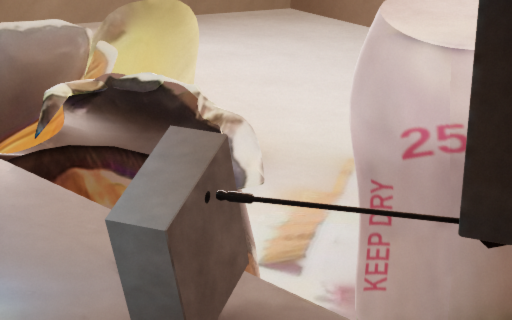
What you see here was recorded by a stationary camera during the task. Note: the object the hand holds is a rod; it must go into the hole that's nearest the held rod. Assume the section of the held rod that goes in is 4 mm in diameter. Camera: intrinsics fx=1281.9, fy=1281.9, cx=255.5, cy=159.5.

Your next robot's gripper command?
Tilt the rod's tail end 3° down in the image, pivoting on its leading end. Move the rod 1.4 mm down in the image and 7.0 mm away from the camera. Then push it straight in.
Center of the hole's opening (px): [207, 197]
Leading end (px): [216, 195]
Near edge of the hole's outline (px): [205, 196]
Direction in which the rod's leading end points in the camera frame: [-0.93, -0.09, 0.36]
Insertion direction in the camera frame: [-0.92, -0.15, 0.36]
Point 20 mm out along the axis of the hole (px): [258, 206]

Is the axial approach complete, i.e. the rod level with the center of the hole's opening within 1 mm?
No
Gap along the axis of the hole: 6.2 mm
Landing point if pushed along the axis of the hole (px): [200, 192]
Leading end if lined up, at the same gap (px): [223, 200]
